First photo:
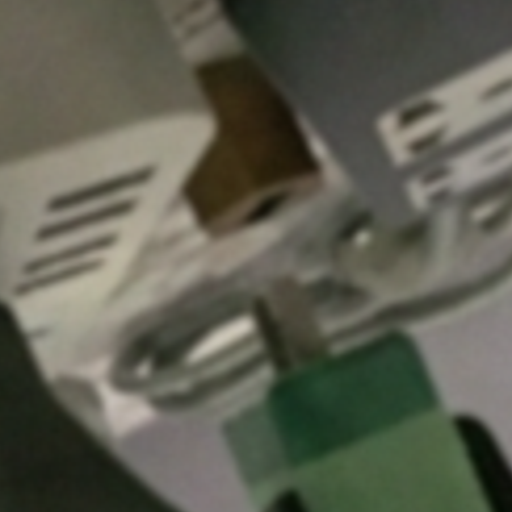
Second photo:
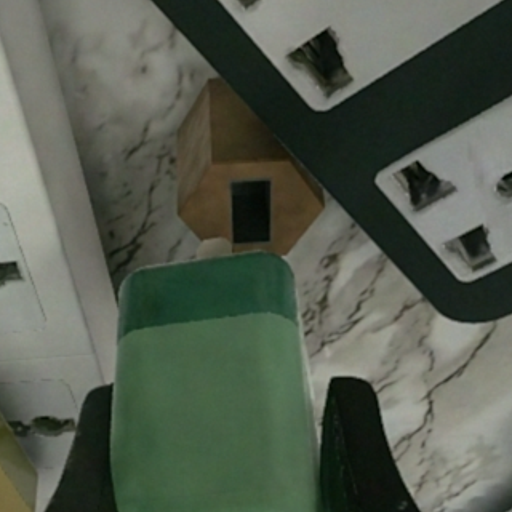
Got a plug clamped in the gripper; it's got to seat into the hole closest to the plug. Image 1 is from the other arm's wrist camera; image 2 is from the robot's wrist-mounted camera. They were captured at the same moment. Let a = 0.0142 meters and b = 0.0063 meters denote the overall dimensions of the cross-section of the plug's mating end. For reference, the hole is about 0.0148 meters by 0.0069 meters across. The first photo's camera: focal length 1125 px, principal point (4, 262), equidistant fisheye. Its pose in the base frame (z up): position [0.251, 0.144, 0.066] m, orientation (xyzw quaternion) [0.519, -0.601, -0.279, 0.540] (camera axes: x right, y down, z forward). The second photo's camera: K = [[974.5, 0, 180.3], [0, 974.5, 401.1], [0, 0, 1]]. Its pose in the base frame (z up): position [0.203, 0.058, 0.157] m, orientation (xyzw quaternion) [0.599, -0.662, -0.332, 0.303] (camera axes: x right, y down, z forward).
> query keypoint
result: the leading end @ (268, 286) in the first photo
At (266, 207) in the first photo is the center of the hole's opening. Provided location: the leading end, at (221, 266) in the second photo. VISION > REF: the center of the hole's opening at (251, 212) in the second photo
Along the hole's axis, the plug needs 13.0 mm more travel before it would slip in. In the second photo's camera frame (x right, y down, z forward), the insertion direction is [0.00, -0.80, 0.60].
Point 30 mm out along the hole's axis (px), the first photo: (338, 365)
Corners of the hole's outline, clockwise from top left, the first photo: (264, 196), (298, 185), (267, 217), (234, 228)
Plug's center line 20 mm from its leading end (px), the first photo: (315, 394)
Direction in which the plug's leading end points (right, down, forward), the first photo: [-0.35, -0.90, 0.26]
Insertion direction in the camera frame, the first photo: [-0.36, -0.90, 0.26]
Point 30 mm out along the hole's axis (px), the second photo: (259, 339)
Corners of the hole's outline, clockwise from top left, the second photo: (230, 182), (270, 180), (270, 241), (232, 243)
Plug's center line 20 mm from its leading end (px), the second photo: (223, 356)
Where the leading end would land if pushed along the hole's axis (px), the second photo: (219, 215)
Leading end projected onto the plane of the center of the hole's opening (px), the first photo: (237, 217)
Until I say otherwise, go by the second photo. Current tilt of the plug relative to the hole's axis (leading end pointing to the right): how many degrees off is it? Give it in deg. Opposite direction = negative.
0.5
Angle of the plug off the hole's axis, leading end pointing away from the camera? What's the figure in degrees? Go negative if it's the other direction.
-0.3
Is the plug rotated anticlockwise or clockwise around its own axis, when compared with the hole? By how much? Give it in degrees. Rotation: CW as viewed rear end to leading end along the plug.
8.1 degrees anticlockwise
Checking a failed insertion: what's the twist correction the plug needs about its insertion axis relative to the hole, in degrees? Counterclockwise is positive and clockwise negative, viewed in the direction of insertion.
-8.1°
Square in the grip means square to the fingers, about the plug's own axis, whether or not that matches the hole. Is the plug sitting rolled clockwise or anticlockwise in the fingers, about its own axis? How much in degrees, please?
10.0 degrees anticlockwise
